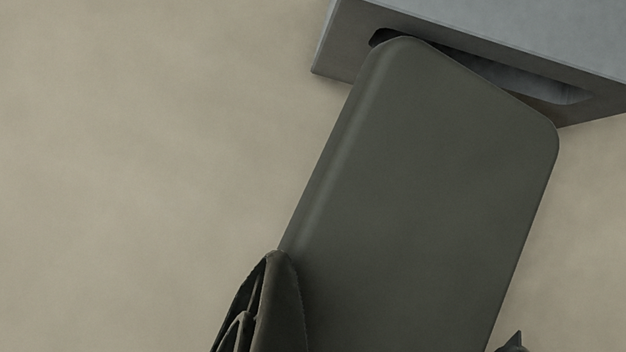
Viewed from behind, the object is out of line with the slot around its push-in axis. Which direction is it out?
Clockwise
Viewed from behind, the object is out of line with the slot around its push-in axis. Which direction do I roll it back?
Counterclockwise
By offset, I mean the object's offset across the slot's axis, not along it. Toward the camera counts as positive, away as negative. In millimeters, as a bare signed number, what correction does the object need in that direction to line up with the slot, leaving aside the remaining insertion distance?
-2.4
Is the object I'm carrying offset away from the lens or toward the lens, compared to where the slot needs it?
It's offset toward the lens.
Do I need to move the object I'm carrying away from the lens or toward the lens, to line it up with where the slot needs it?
I need to move it away from the lens.
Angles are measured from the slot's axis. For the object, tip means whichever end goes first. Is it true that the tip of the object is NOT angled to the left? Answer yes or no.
yes
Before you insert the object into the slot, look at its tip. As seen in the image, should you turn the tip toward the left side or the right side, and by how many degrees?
The left side, 10.5 degrees
